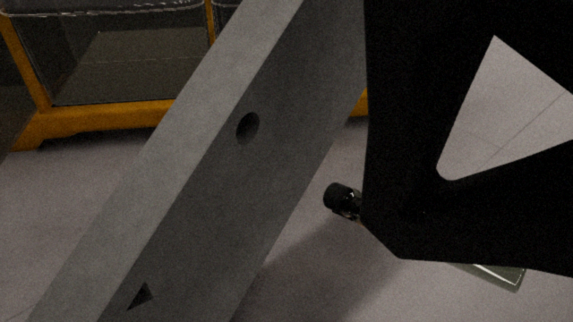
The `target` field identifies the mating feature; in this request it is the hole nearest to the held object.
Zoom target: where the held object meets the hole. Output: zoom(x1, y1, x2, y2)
zoom(160, 30, 350, 220)
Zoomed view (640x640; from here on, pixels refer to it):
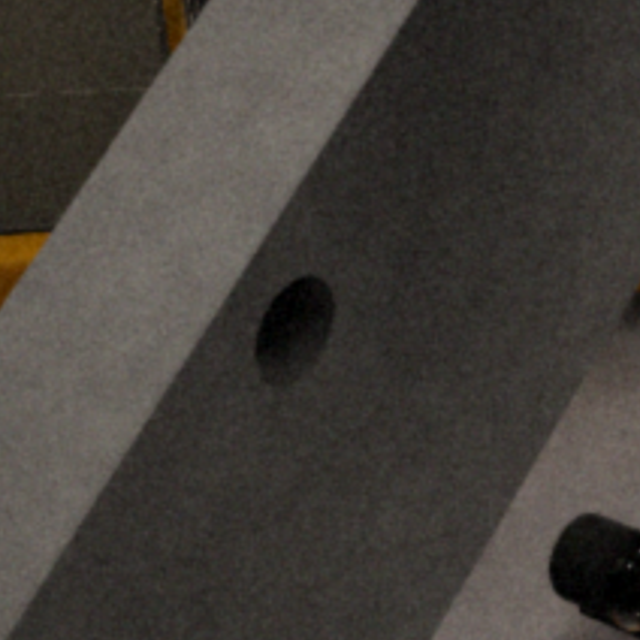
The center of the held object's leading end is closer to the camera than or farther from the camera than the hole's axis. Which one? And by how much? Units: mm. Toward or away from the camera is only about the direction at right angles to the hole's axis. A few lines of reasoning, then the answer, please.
Leading end at (571, 553), hole at (295, 332)
Gap along the axis ≈ 31.9 mm
Pushed straight in, it lands at (293, 412)
Its miss has a component of 32.7 px farther from the camera
Scale that way ≈ 5.96 px/mm
Offset = 32.7 / 5.96 = 5.5 mm
Answer: Farther, 5.5 mm
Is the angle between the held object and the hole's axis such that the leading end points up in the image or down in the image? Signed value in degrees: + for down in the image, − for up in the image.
+4
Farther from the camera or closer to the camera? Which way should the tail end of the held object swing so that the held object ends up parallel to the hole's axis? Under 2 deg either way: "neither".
Farther
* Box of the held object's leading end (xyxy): [544, 509, 598, 596]
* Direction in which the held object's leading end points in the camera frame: [-0.75, -0.29, 0.59]
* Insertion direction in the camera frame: [-0.80, -0.39, 0.47]
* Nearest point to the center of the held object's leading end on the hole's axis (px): (587, 467)
